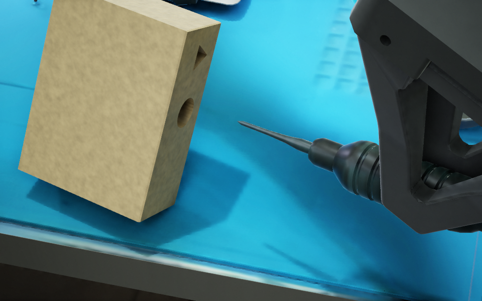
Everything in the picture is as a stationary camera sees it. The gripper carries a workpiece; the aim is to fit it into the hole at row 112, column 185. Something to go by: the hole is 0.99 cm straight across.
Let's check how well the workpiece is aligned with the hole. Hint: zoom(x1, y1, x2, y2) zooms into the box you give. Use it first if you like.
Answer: zoom(130, 0, 370, 240)
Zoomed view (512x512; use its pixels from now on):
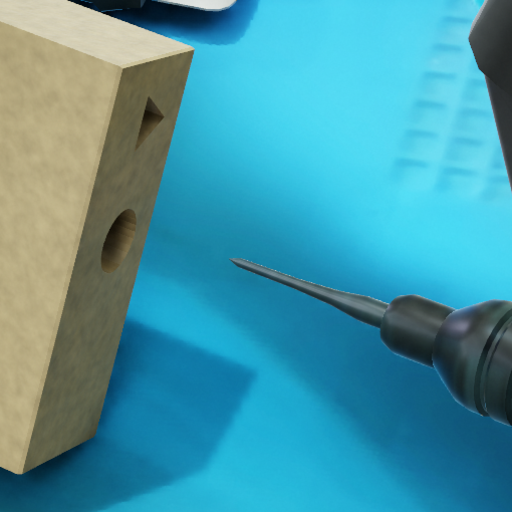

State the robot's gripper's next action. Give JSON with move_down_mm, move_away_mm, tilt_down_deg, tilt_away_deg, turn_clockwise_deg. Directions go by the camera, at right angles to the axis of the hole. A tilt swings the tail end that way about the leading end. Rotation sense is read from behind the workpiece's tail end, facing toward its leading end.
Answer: {"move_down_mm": 3.5, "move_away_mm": 8.7, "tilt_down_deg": 1, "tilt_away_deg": 10, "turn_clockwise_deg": 0}

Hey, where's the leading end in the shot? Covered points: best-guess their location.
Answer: (228, 258)

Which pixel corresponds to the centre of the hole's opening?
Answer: (118, 241)

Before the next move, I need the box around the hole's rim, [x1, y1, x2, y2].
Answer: [100, 208, 136, 273]

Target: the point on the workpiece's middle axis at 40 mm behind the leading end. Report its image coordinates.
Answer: (475, 350)

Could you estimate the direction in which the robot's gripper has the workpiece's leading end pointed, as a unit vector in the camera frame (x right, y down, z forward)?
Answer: [-0.81, -0.31, 0.49]

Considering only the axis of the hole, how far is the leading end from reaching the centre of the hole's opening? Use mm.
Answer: 19.8 mm

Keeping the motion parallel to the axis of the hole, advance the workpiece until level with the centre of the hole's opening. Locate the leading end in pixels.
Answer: (106, 209)

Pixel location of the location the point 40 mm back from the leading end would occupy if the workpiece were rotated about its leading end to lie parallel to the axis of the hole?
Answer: (490, 362)
